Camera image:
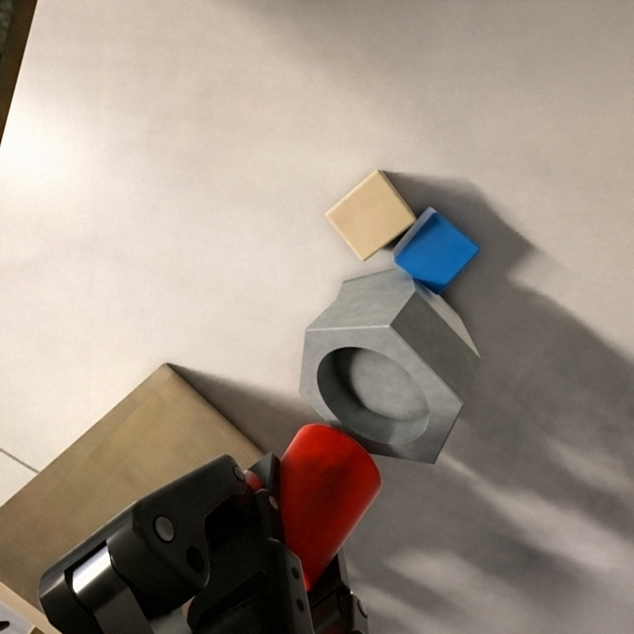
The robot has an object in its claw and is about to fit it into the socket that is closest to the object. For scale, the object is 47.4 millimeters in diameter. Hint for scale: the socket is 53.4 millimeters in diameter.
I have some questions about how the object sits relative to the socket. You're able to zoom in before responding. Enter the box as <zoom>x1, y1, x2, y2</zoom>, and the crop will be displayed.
<zoom>250, 270, 550, 570</zoom>
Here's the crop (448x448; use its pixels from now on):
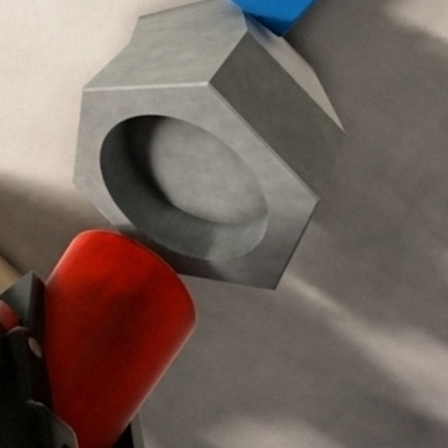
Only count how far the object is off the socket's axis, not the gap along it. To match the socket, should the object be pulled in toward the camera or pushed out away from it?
Pulled in
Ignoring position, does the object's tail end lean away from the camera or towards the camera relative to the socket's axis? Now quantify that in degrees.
Away, 3 degrees
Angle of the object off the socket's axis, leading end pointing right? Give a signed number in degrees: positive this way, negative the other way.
+1
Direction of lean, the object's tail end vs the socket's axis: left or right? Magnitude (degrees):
Left, 1 degree
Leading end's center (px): [132, 282]
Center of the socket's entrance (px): [177, 190]
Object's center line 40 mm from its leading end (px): [61, 388]
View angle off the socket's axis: 49 degrees
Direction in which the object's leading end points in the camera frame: [0.54, -0.51, 0.67]
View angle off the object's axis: 61 degrees
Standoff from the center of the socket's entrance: 8.4 mm
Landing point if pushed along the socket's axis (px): [144, 264]
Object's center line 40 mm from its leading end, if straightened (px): [66, 388]
